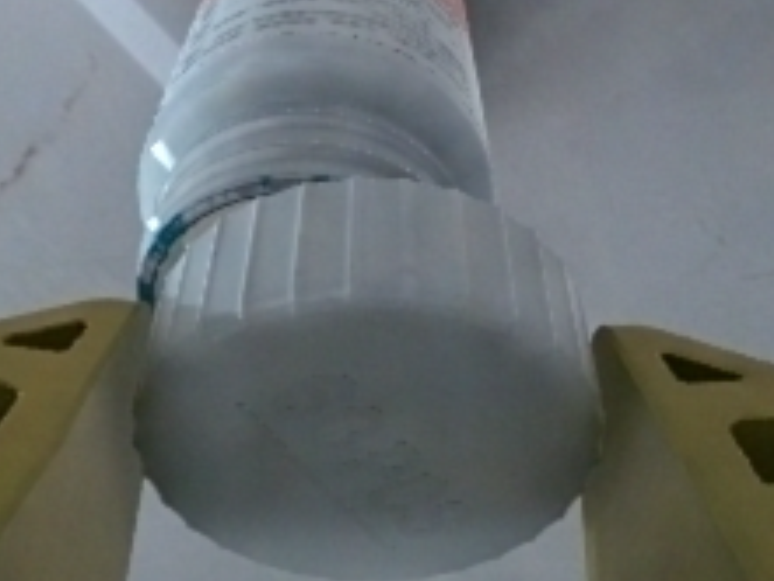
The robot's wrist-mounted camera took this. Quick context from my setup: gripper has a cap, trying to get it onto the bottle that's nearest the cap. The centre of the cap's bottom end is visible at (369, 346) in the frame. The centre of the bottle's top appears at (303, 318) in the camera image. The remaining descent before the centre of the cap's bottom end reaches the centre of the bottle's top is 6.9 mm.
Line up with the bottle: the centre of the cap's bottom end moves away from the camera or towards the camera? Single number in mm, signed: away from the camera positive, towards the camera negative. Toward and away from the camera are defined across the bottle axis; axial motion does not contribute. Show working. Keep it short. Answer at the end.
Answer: Leading end at (369, 346), bottle at (303, 318)
Gap along the axis ≈ 6.9 mm
Pushed straight on, it lands at (371, 301)
Its miss has a component of 21.3 px towards the camera
Scale that way ≈ 7.19 px/mm
Offset = 21.3 / 7.19 = 3.0 mm
Answer: 3.0

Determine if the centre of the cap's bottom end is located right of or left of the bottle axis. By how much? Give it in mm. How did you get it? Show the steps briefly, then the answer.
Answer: Leading end at (369, 346), bottle at (303, 318)
Gap along the axis ≈ 6.9 mm
Pushed straight on, it lands at (371, 301)
Its miss has a component of 66.5 px right
Scale that way ≈ 9.65 px/mm
Offset = 66.5 / 9.65 = 6.9 mm
Answer: right, 6.9 mm
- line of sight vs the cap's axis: 45°
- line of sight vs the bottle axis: 41°
